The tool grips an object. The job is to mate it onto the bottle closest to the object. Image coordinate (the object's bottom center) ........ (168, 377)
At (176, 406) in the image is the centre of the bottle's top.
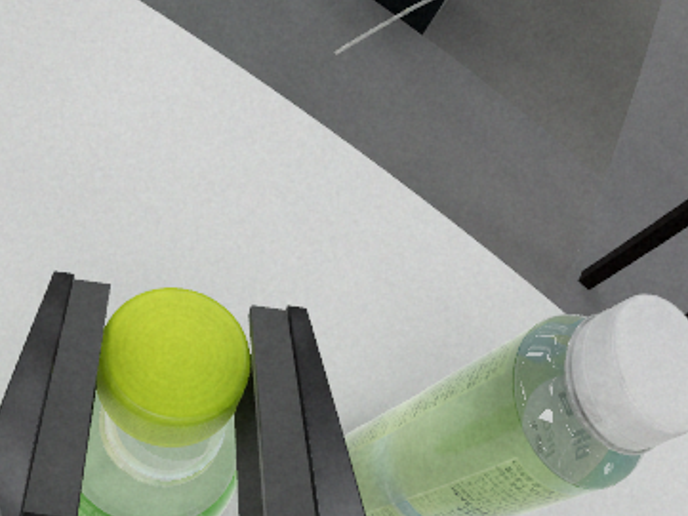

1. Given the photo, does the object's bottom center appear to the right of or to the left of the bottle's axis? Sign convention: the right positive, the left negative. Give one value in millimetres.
-6
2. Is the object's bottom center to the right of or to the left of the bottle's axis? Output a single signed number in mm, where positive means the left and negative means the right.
6
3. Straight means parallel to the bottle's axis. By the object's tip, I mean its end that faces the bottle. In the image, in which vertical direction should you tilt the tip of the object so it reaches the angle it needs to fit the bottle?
Up
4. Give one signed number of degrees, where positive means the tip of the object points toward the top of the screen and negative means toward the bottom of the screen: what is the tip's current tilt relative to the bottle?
-6
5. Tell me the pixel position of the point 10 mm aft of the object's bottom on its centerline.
(174, 357)
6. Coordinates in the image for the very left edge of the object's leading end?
(94, 375)
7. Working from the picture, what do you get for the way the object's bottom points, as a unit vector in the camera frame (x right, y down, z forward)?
[-0.14, 0.45, 0.88]
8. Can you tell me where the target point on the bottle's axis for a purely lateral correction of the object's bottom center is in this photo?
(199, 379)
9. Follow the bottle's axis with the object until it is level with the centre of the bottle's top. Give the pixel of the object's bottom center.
(149, 404)
